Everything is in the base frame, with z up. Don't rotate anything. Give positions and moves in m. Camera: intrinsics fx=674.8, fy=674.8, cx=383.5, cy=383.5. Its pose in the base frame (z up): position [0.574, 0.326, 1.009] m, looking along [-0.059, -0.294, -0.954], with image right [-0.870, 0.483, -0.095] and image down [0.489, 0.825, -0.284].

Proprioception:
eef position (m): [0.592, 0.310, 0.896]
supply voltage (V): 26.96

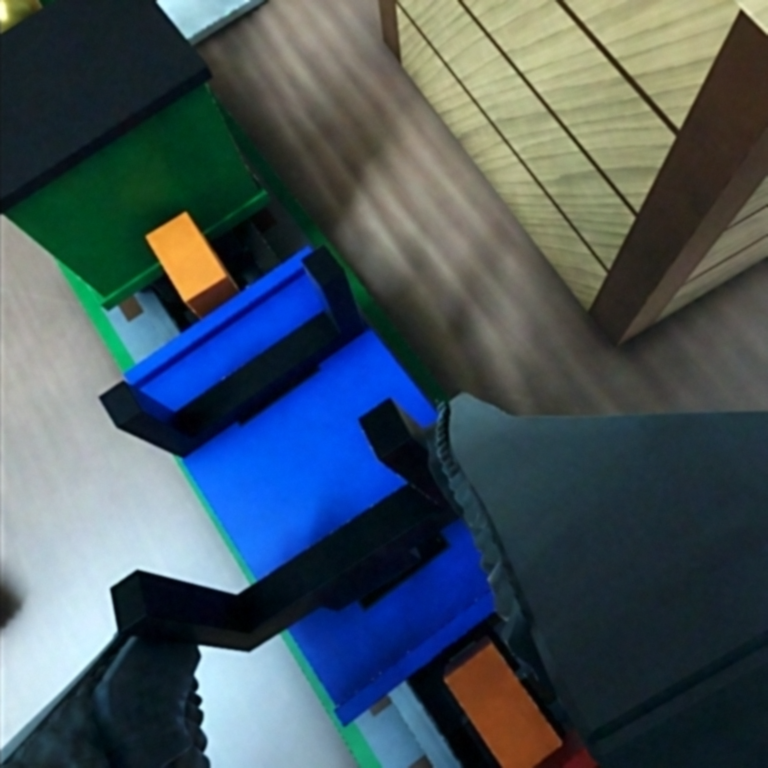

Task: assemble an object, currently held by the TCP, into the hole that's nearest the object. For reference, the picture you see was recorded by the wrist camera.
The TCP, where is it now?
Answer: [0.592, 0.310, 0.896]
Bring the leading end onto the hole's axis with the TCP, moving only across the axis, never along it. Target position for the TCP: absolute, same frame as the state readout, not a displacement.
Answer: [0.589, 0.308, 0.896]
